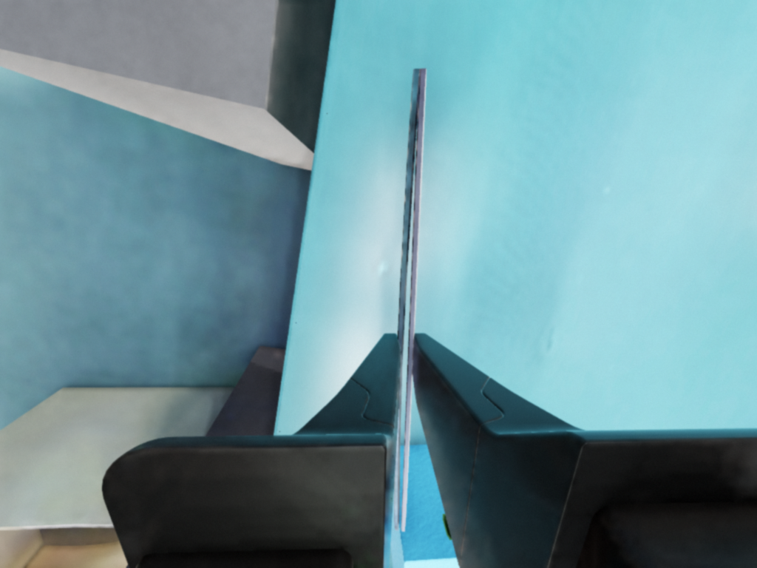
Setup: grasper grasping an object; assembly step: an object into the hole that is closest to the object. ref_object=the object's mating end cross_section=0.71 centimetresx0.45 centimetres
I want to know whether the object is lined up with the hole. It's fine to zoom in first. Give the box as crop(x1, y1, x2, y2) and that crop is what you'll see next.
crop(320, 358, 530, 568)
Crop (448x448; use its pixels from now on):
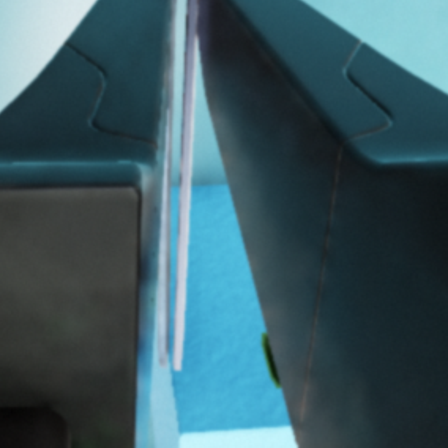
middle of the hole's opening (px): (286, 358)
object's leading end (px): (170, 355)
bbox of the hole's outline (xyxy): [261, 334, 312, 384]
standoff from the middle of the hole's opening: 6.2 mm
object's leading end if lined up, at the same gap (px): (288, 333)
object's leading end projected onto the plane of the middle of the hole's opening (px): (169, 381)

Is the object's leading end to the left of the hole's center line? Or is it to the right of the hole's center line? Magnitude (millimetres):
left, 21.1 mm

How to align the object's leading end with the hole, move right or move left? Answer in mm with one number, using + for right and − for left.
21.1

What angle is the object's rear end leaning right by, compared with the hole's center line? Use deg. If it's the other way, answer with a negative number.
1

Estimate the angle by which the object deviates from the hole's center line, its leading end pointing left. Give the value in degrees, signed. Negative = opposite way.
1

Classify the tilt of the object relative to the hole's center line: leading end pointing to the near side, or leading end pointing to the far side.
far side

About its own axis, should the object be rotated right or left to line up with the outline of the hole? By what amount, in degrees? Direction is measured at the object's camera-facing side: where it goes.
right, 13°

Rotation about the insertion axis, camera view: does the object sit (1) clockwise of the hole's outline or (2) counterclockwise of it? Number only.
1

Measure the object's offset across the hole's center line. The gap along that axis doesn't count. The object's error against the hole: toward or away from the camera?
Toward

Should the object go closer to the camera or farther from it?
Farther
